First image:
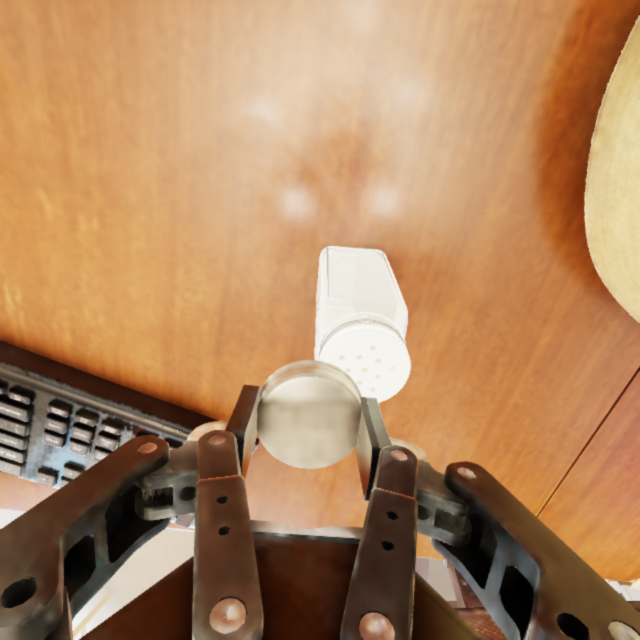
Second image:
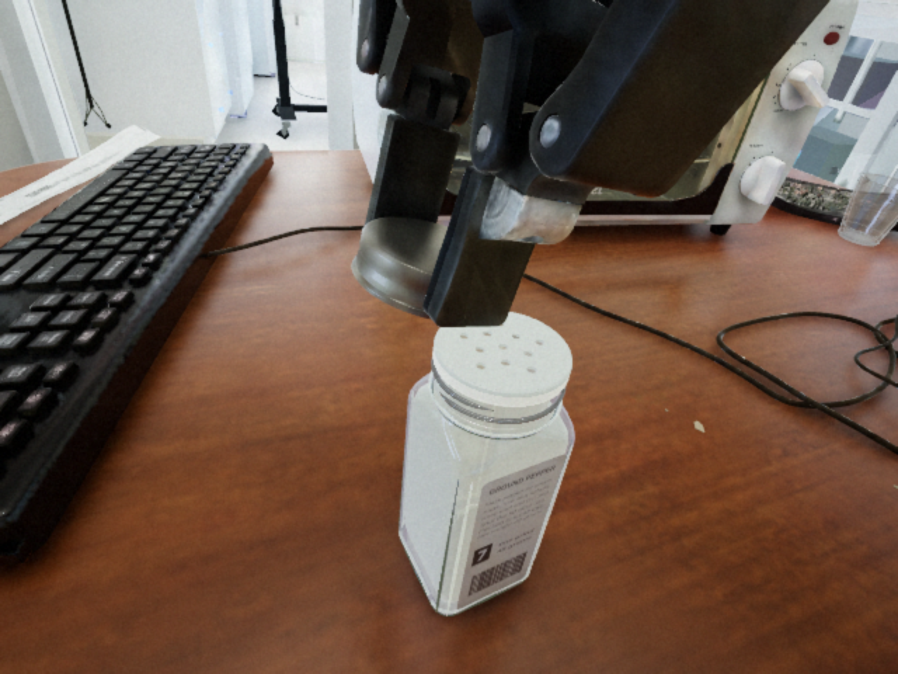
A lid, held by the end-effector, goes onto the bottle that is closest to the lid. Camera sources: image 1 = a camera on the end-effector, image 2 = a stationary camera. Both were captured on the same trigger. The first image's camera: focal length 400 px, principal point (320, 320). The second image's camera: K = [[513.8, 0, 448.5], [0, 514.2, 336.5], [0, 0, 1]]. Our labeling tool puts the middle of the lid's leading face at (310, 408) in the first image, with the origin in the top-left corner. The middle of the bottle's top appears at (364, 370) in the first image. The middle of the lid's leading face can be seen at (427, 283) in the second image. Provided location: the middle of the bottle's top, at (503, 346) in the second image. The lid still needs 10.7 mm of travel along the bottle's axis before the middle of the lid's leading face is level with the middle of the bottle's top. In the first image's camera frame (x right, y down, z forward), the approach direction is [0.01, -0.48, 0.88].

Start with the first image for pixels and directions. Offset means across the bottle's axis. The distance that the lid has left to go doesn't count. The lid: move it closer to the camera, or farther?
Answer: Closer
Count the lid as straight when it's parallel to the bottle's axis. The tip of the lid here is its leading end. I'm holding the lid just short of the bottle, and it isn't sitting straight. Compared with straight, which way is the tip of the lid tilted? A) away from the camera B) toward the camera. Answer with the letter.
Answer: A
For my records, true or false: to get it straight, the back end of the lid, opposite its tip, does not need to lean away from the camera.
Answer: False
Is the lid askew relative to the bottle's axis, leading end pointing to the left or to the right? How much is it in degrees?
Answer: Left, 1 degree
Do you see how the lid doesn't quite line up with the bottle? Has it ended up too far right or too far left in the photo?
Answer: It's ended up too far left.
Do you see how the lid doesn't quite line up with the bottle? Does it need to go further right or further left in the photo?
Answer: It needs to go further right.
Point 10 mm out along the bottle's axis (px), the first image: (366, 384)
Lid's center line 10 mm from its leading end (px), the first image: (309, 421)
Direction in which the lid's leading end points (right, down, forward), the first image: [0.00, -0.28, 0.96]
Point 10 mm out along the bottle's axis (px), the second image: (509, 317)
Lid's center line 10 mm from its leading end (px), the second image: (437, 252)
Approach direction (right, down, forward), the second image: [-0.10, 0.81, 0.58]
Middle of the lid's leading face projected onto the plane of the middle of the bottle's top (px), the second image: (425, 314)
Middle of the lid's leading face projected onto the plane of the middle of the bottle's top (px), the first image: (311, 392)
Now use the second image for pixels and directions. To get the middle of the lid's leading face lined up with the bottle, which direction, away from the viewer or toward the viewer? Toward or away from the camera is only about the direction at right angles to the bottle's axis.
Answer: Toward
